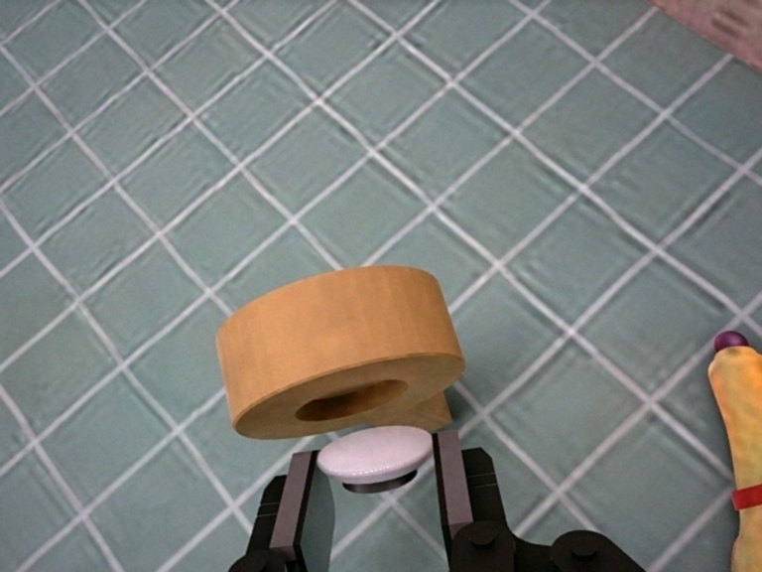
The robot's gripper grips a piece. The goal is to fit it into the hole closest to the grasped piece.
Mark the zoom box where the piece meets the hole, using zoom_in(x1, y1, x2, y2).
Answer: zoom_in(230, 280, 460, 510)
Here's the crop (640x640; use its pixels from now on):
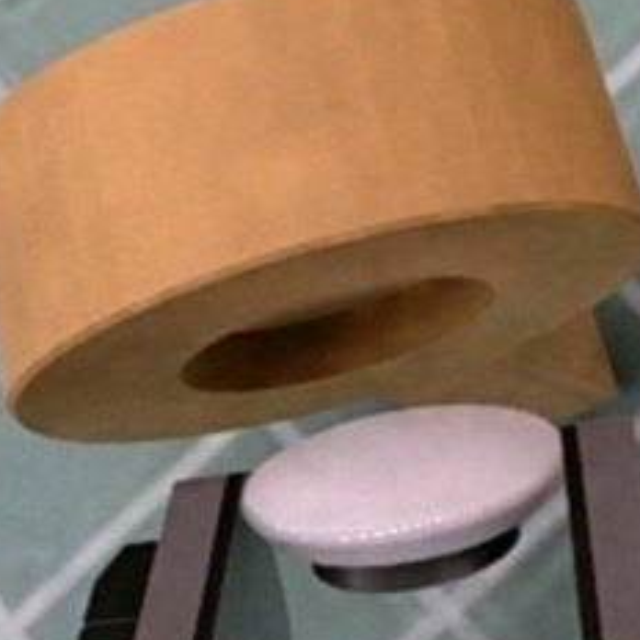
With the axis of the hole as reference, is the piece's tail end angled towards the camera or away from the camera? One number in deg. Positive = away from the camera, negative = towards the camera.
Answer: 30
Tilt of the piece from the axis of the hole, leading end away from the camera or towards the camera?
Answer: towards
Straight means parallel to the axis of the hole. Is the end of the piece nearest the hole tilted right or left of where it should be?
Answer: right
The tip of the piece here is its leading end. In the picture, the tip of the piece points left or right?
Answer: right
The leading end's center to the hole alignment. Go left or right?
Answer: left
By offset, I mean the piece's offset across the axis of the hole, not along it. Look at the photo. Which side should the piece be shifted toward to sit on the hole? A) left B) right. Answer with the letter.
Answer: A
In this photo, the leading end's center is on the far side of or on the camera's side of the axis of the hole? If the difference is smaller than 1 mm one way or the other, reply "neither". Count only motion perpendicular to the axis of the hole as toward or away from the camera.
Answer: camera's side
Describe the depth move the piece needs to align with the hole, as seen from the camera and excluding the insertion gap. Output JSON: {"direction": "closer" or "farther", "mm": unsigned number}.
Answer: {"direction": "farther", "mm": 10.8}
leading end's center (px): [396, 433]
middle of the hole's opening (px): [339, 337]
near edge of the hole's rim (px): [327, 296]
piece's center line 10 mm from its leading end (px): [415, 538]
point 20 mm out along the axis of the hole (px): [393, 540]
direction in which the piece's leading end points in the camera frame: [-0.17, -0.98, -0.13]
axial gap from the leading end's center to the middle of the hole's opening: 12.5 mm
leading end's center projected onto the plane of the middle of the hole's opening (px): [360, 302]
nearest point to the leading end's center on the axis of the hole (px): [373, 462]
